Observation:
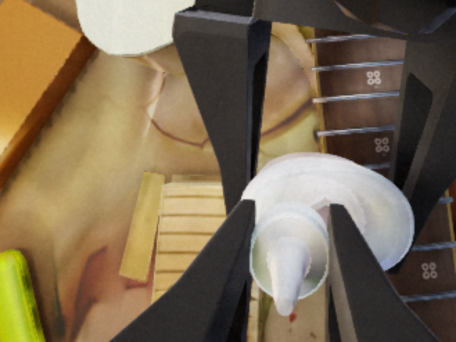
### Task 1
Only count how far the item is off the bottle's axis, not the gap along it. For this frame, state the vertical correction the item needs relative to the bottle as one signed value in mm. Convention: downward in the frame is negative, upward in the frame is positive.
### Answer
+2.1 mm
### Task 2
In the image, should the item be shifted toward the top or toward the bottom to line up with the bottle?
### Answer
Toward the top
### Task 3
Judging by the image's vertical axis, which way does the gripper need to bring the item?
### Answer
Up
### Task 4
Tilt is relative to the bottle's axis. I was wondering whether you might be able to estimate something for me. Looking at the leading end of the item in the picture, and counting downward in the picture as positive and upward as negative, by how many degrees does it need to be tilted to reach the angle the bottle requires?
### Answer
+4°
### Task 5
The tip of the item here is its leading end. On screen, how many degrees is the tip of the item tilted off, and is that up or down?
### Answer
4°, up
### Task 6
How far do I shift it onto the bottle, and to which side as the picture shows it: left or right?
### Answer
8.2 mm to the right
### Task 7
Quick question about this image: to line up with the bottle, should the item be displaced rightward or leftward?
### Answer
It should be displaced rightward.
